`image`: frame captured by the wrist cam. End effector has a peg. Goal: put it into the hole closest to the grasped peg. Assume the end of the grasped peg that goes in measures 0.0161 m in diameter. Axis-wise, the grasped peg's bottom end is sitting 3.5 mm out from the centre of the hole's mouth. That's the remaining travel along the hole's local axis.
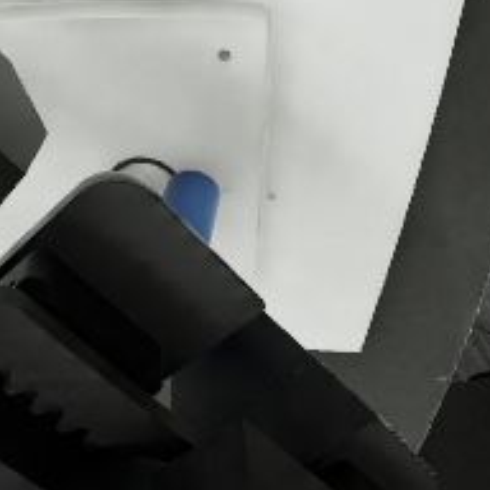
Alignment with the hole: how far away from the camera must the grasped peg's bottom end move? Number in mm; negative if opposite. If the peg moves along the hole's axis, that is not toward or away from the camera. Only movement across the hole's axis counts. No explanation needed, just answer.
4.1
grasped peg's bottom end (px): [193, 192]
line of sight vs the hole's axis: 46°
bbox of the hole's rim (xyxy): [116, 163, 174, 204]
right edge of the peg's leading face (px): [220, 198]
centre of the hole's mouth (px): [145, 184]
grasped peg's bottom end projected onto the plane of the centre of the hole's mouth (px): [194, 183]
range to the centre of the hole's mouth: 18.6 cm
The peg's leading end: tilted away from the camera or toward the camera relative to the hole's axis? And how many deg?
away, 9°
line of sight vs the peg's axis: 37°
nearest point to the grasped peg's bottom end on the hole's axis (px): [143, 192]
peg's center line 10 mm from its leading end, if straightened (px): [189, 218]
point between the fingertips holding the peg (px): [182, 255]
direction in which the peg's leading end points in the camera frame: [0.15, -0.67, 0.73]
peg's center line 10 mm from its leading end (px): [187, 213]
